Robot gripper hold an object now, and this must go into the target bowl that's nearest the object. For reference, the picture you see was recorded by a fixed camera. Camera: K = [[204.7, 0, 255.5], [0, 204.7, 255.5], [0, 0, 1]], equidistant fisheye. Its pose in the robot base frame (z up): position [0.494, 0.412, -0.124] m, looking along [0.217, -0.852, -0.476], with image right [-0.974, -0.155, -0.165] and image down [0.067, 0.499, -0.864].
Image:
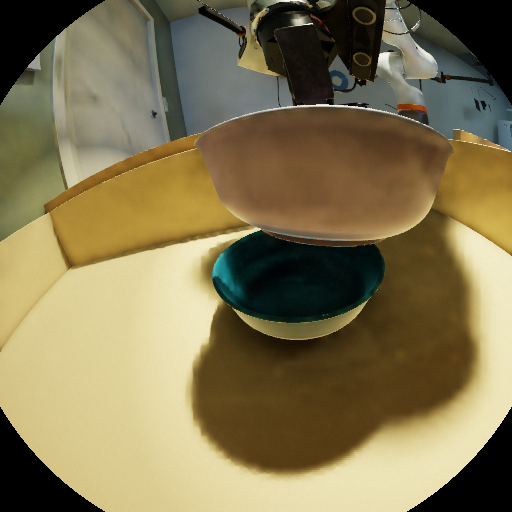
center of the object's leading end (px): [324, 223]
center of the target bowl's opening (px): [297, 255]
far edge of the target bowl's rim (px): [299, 224]
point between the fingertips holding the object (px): [328, 168]
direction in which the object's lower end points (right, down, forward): [0.06, 0.92, 0.40]
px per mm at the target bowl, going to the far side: 0.7
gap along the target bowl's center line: 30.6 mm
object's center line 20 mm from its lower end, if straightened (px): [322, 184]
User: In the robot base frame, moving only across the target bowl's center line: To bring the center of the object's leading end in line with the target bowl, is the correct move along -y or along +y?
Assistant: -y
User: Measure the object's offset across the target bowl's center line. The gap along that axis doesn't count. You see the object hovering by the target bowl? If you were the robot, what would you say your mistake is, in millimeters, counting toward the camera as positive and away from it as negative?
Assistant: +21.7 mm
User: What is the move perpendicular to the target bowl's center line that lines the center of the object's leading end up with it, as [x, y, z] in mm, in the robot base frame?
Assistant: [15.4, -22.5, 0.0]
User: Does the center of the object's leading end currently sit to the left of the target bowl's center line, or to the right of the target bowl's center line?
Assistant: right
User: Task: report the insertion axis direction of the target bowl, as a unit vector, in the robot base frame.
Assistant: [0.00, 0.00, -1.00]
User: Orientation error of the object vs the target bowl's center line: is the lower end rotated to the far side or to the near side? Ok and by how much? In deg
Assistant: 7° to the near side
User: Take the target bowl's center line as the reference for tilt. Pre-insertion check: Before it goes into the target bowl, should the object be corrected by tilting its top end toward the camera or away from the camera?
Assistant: Its top end should be tilted 7° toward the camera.
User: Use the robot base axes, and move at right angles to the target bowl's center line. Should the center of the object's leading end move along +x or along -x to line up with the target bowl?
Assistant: +x
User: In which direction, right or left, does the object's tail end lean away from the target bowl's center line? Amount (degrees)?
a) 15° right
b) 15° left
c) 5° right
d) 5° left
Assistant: c
